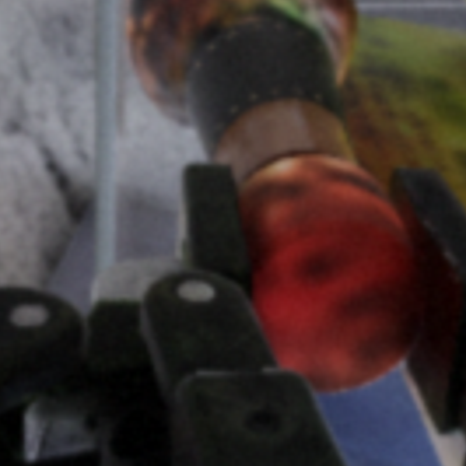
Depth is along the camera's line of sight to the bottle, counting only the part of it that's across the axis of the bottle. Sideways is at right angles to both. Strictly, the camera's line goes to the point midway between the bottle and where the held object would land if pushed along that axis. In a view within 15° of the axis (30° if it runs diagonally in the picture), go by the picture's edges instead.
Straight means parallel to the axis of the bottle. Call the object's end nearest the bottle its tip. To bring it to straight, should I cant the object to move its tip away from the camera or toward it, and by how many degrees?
Tip toward the camera, 4°
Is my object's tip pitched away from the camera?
Yes.
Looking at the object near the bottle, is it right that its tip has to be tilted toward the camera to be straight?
Yes
